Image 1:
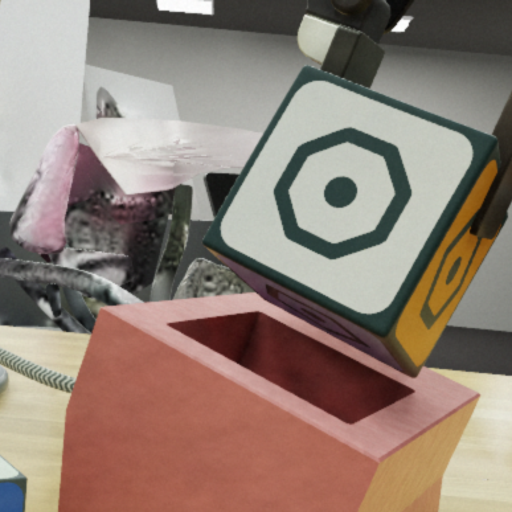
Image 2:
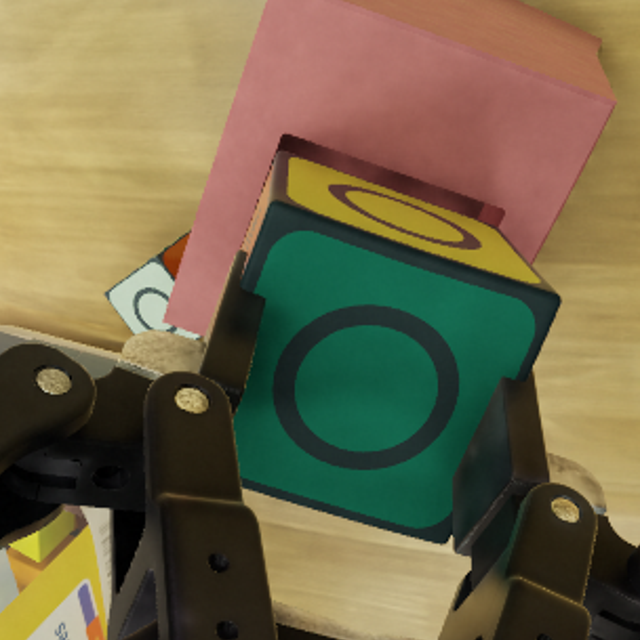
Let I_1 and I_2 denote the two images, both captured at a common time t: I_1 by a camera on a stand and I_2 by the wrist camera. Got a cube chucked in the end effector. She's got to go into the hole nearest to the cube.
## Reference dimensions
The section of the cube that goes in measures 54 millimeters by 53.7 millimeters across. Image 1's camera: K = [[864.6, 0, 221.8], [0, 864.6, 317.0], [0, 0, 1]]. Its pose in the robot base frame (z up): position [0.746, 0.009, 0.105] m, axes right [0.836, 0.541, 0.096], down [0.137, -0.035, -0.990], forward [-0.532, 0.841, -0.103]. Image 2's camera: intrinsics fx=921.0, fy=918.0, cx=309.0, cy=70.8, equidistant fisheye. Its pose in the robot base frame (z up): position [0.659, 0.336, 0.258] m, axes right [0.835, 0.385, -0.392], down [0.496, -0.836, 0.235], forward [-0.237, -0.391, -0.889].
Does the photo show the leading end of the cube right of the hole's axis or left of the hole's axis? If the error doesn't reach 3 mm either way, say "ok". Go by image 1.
ok
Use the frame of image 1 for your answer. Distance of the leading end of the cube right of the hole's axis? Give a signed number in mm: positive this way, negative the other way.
-1
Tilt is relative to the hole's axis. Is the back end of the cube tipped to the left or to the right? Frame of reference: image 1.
right
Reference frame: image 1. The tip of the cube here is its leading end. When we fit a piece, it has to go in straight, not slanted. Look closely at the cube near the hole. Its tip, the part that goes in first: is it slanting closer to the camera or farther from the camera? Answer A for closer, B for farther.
A
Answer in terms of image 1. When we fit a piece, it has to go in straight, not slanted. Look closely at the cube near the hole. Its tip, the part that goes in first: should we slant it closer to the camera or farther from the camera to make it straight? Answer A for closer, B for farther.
B
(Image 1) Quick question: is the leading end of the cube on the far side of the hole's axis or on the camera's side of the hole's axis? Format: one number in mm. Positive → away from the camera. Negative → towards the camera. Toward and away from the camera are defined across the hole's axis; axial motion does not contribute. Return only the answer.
0
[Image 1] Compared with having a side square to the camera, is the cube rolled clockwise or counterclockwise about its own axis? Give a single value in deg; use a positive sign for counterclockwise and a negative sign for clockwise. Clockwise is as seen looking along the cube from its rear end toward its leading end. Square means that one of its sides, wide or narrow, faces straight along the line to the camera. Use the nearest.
-20
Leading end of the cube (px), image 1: [313, 315]
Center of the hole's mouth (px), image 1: [297, 359]
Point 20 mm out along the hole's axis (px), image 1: [325, 292]
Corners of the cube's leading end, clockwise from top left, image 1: [198, 242], [384, 338], [416, 381], [261, 298]
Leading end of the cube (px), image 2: [349, 294]
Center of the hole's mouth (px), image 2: [356, 264]
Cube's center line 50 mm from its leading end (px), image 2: [364, 378]
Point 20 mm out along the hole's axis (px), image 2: [349, 314]
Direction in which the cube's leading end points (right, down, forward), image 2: [-0.01, -0.06, 1.00]
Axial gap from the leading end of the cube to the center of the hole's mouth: 13 mm
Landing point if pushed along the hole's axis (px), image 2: [354, 263]
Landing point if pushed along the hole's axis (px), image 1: [295, 358]
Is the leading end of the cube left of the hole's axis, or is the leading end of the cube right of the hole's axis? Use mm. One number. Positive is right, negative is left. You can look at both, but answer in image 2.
-1
